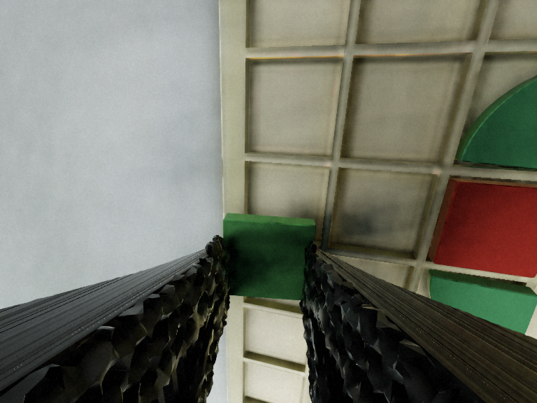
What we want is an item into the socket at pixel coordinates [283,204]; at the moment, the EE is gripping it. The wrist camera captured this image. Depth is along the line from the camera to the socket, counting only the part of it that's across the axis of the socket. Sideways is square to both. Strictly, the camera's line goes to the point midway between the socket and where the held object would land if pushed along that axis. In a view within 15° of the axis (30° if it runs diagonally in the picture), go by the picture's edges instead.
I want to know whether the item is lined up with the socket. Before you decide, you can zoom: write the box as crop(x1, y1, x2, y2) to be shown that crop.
crop(150, 140, 370, 360)
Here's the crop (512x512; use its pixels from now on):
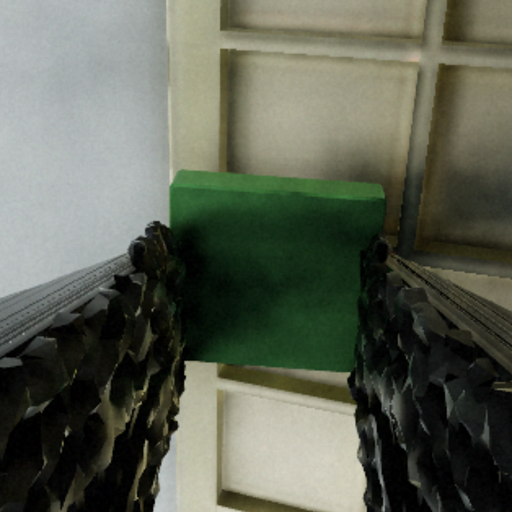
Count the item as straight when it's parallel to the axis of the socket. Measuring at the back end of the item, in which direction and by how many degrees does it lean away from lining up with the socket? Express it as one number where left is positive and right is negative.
-11.3°
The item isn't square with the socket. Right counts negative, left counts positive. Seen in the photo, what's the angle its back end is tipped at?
-11.3°
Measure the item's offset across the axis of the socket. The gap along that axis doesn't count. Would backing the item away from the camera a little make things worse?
Yes
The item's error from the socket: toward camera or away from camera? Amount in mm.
Away from camera, 12.6 mm.
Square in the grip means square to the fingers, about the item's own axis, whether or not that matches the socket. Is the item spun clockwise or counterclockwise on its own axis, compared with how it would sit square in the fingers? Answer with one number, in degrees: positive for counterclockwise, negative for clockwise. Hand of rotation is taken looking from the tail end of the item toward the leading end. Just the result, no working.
-1.7
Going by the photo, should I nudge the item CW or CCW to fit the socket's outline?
Nudge it 1.8° CCW.
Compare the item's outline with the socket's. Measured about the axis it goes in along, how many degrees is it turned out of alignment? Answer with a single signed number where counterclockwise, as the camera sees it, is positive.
-1.8 degrees
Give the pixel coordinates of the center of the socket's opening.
[309, 149]
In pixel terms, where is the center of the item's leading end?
[273, 264]
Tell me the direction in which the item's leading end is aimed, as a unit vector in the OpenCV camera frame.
[0.03, -0.34, 0.94]
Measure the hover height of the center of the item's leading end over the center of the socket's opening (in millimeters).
11.3 mm
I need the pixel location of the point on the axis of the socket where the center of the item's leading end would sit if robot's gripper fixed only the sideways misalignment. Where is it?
[293, 178]
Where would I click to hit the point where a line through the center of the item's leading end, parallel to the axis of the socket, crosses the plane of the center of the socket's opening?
[291, 227]
